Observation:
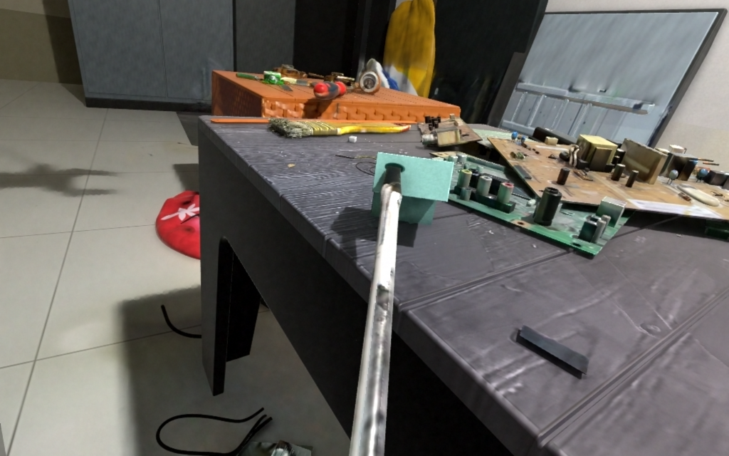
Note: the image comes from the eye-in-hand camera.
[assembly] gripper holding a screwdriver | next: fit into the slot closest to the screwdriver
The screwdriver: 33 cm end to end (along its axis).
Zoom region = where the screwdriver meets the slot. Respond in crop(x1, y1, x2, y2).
crop(350, 100, 450, 200)
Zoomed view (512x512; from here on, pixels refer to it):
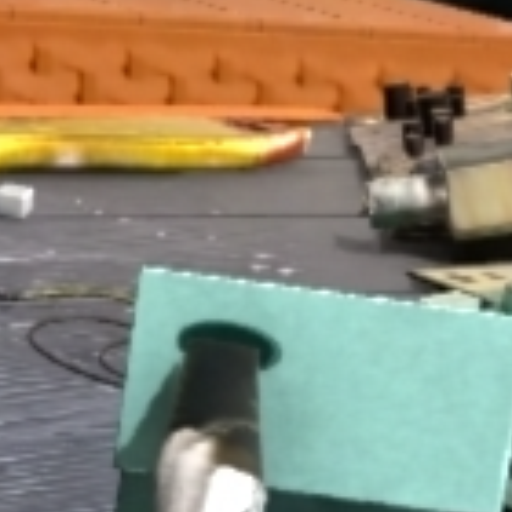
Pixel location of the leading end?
[222, 344]
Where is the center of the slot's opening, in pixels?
[228, 346]
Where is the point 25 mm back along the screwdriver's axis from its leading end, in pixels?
[208, 493]
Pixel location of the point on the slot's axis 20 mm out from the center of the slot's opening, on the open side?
[232, 347]
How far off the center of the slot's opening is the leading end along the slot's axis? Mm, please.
Can't tell exactly when looking along the axis: about 0 to 5 mm. A side view would settle it.
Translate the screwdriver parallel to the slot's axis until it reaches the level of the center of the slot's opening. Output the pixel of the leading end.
[222, 344]
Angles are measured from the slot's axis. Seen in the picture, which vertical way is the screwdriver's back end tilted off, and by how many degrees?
Down, 28°
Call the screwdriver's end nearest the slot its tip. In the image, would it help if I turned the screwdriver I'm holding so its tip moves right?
No
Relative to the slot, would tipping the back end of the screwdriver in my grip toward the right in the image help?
Yes
